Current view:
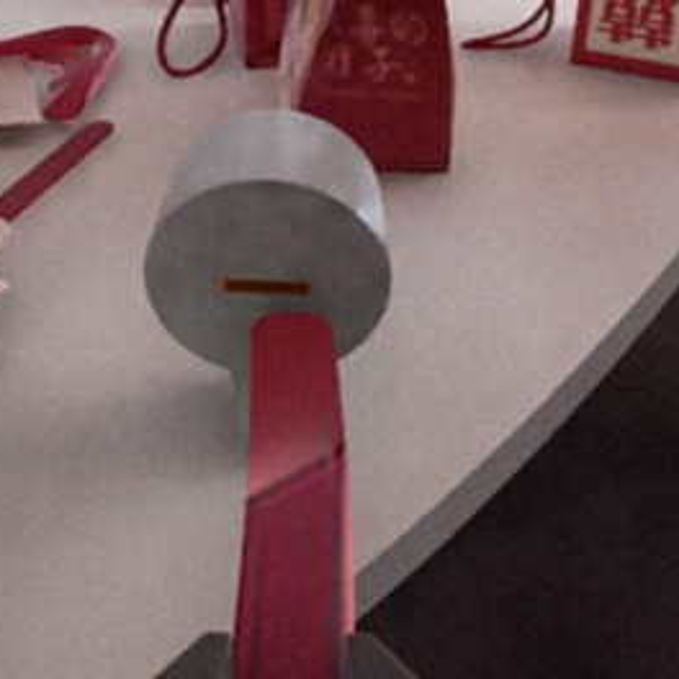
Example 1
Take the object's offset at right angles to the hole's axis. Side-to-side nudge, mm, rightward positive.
-6 mm
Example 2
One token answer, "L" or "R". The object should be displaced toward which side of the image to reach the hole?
L
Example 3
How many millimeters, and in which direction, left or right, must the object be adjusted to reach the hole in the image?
6 mm, left
